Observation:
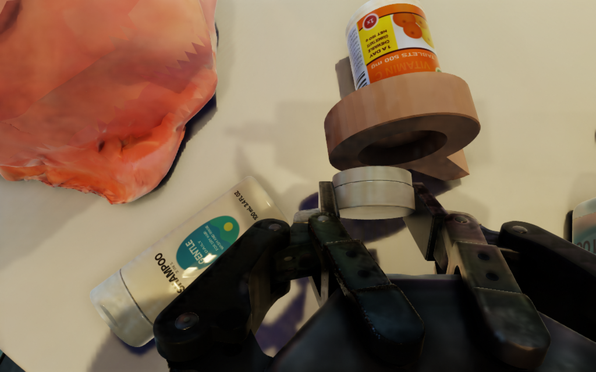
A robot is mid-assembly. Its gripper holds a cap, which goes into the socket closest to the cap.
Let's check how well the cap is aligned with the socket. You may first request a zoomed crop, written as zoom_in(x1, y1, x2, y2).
zoom_in(260, 70, 520, 330)
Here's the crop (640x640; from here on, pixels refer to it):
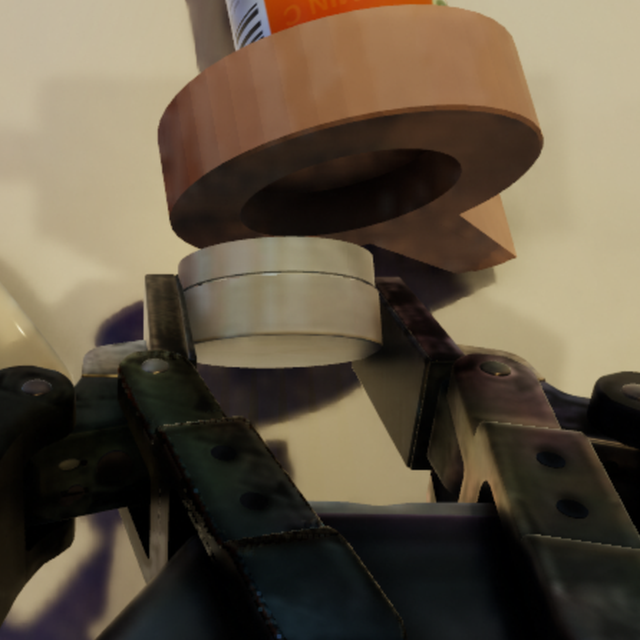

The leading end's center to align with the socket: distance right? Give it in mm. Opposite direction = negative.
16.7

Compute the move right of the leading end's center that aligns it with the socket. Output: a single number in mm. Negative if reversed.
16.7

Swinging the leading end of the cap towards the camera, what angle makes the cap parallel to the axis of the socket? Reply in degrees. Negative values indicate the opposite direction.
-0.2

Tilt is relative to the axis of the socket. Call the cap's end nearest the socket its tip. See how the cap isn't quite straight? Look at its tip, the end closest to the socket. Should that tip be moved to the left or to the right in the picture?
Left

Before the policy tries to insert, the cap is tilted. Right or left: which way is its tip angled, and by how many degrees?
Right, 7.6 degrees

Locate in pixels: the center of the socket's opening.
(347, 197)

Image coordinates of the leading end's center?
(273, 265)

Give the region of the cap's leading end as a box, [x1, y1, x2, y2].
[178, 236, 372, 288]

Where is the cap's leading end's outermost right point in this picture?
(372, 258)

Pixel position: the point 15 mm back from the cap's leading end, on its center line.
(276, 339)

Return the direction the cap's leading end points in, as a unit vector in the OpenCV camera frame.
[0.01, -0.97, 0.25]

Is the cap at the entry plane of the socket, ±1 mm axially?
No

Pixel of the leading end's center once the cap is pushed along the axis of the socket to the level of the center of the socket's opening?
(263, 211)

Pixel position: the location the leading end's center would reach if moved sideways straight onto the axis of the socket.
(359, 252)
